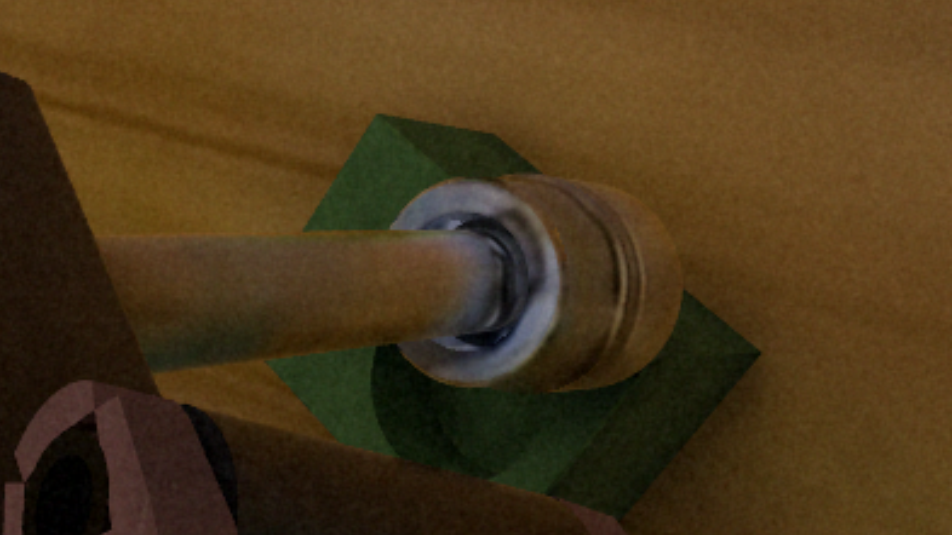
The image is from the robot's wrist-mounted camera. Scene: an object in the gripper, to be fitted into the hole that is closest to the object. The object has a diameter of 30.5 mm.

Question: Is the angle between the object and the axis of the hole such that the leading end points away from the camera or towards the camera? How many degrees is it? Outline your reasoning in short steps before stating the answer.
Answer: If it were straight, the object would be seen about 27° from end-on
It's seen about 24° from end-on
Its tail end leans 27 - 24 = 3° towards the camera, so its leading end points away from the camera
=> 3° away

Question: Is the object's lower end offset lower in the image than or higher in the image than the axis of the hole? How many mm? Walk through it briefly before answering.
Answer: Leading end at x=581, y=285, hole at x=452, y=385
Gap along the axis ≈ 3.8 mm
Pushed straight in, it lands at x=593, y=285
Its miss has a component of 97.7 px up in the image
Scale that way ≈ 6.41 px/mm
Offset = 97.7 / 6.41 = 15.2 mm
=> 15.2 mm higher

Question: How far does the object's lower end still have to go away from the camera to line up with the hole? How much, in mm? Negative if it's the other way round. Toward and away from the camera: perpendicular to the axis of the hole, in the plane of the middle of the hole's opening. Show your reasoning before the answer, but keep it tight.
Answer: Leading end at x=581, y=285, hole at x=452, y=385
Gap along the axis ≈ 3.8 mm
Pushed straight in, it lands at x=593, y=285
Its miss has a component of 144.1 px towards the camera
Scale that way ≈ 5.78 px/mm
Offset = 144.1 / 5.78 = 24.9 mm
=> 24.9

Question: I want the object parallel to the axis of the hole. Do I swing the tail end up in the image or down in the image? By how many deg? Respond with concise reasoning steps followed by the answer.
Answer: Leading end at x=581, y=285
50 mm back along its center line: x=408, y=279
If it were straight, that would be at x=387, y=278
The difference has a component of 2.4 px down in the image
At about 8.11 px/mm, that's 2.4 / 8.11 = 0.3 mm
Its tail end leans asin(0.3 / 50) = 0° that way
=> 0°

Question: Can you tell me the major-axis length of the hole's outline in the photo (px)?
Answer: 198

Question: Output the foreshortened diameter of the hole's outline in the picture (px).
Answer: 170

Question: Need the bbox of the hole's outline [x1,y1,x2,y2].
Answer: [371, 288, 542, 484]

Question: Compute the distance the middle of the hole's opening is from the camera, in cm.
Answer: 23.8 cm

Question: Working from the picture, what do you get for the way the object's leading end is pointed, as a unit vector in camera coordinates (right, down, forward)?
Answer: [0.67, 0.03, 0.75]

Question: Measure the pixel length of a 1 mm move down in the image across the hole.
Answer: 6.2

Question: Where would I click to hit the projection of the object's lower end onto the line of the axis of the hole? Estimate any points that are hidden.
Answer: x=439, y=386

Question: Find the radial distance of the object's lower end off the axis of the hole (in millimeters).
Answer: 29.2
